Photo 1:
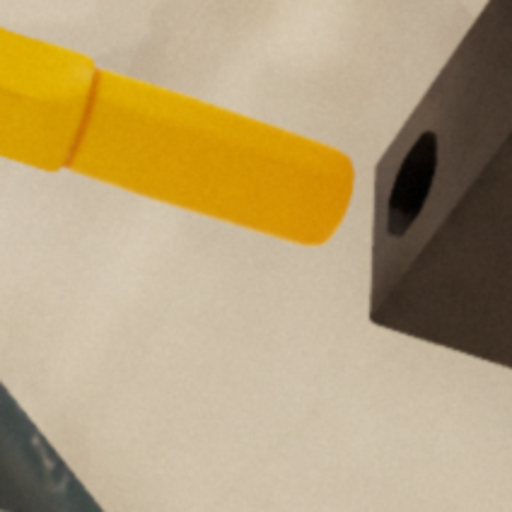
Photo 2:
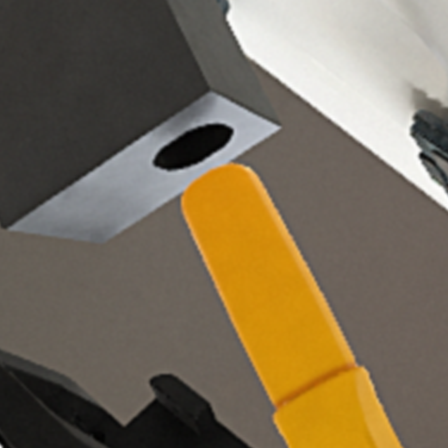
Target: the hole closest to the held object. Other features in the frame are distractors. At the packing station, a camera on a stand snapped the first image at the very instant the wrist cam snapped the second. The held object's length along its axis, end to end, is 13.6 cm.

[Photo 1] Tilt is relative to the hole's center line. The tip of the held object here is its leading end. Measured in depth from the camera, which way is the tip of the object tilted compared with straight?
Toward the camera

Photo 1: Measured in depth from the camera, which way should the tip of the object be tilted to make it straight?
Away from the camera

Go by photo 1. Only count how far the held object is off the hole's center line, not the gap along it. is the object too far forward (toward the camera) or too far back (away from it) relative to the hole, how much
too far forward, 2 mm

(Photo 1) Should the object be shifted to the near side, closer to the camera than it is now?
No

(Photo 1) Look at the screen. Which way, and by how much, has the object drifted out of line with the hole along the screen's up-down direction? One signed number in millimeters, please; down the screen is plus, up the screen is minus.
+4 mm
